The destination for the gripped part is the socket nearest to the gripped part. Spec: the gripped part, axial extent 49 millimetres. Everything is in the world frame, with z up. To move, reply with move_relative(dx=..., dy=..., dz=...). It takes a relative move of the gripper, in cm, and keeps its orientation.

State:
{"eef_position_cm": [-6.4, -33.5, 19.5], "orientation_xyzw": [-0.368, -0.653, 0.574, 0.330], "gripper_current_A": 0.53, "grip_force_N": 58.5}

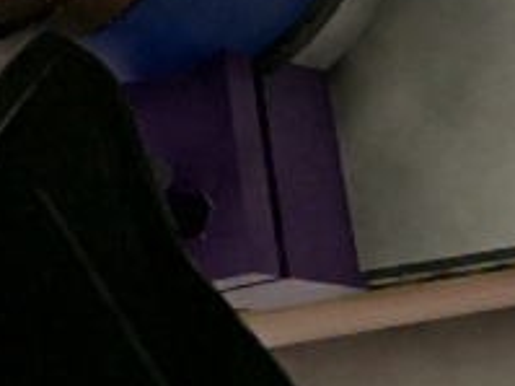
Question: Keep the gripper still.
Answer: move_relative(dx=0.0, dy=0.0, dz=0.0)
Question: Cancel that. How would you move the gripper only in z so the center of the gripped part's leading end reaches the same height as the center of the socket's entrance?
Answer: move_relative(dx=0.0, dy=0.0, dz=-0.3)
